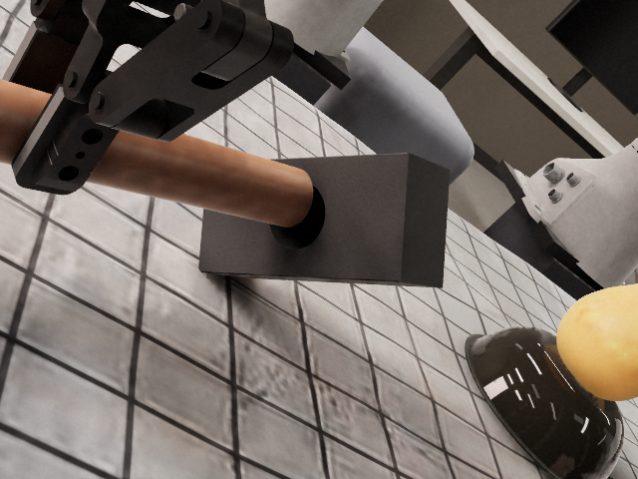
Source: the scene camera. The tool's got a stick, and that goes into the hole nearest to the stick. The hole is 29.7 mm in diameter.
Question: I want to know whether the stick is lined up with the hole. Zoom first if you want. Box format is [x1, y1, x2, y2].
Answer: [110, 30, 410, 330]
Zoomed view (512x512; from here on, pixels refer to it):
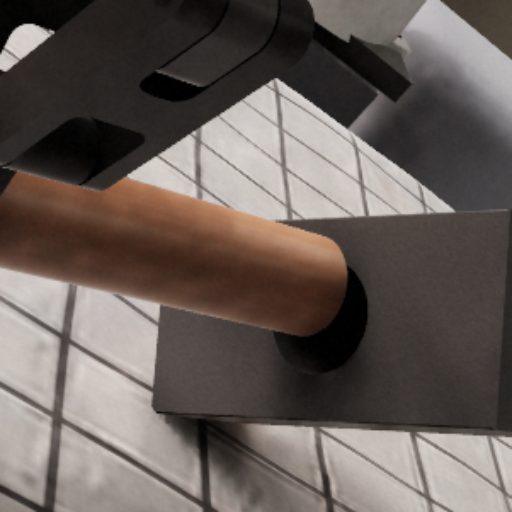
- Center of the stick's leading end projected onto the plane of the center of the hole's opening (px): (319,288)
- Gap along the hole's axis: 3.0 mm
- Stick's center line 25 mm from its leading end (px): (238,266)
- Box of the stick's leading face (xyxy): [277, 236, 349, 336]
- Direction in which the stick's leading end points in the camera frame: [0.69, 0.16, 0.71]
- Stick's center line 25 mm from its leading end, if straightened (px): (252,271)
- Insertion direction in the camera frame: [0.55, 0.11, 0.83]
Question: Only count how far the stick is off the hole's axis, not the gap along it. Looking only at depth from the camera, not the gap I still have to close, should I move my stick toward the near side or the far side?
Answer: Toward the near side.
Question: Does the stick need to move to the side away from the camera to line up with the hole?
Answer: No
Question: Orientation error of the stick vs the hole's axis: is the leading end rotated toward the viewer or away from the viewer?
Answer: Toward
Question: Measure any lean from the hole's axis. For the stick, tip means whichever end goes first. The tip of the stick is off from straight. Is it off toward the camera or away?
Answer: toward
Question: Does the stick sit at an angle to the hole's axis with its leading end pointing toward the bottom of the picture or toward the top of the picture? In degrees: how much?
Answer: 1° down
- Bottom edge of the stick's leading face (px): (299,336)
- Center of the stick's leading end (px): (312,286)
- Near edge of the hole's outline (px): (366,327)
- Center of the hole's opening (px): (319,315)
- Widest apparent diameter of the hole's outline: 117 px
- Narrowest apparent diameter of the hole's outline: 94 px
